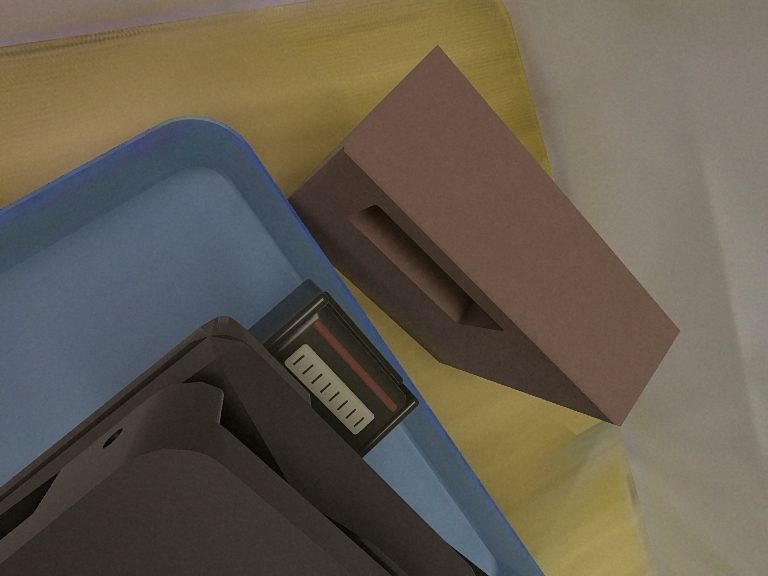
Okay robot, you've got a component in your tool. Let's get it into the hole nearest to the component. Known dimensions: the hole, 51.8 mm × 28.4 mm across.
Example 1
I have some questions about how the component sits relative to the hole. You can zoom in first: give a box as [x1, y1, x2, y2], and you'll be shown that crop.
[160, 90, 530, 460]
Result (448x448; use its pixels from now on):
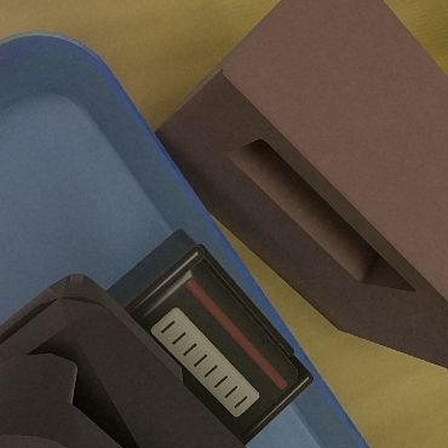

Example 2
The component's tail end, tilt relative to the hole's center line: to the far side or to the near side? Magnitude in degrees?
Far side, 5°

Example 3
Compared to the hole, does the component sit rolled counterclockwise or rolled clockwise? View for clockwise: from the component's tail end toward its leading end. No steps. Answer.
Clockwise

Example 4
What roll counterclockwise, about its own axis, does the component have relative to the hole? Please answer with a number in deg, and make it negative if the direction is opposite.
-6

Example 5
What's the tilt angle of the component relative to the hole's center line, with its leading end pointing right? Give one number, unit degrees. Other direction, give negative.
9

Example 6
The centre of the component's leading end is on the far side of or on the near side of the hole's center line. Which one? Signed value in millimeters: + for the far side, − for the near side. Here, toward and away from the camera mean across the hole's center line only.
17.4

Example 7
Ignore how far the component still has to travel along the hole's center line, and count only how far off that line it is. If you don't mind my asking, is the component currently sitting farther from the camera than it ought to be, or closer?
farther

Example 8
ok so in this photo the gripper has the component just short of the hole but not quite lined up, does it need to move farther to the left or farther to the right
farther to the right

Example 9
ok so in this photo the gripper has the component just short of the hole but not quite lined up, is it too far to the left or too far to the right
too far to the left

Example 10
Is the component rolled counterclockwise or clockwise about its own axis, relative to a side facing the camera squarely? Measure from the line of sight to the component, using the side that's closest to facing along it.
Clockwise

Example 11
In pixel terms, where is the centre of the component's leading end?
(250,299)

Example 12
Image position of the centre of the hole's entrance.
(317,220)

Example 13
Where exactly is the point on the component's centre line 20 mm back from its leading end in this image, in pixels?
(193,350)

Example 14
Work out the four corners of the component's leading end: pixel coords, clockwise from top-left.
(183,224), (203,242), (319,376), (286,342)

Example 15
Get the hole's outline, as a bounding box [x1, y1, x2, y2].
[225, 137, 418, 292]

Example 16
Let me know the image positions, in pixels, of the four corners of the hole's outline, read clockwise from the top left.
(225,154), (262,137), (418,292), (358,282)

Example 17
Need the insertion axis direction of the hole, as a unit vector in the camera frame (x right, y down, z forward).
[0.62, -0.76, 0.22]

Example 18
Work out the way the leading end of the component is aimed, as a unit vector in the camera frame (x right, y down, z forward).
[0.74, -0.66, 0.12]

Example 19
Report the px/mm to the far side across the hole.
1.2

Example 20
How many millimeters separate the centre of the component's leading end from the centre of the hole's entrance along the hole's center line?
23.4 mm

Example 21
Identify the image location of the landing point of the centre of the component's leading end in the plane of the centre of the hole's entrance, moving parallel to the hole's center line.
(303,232)
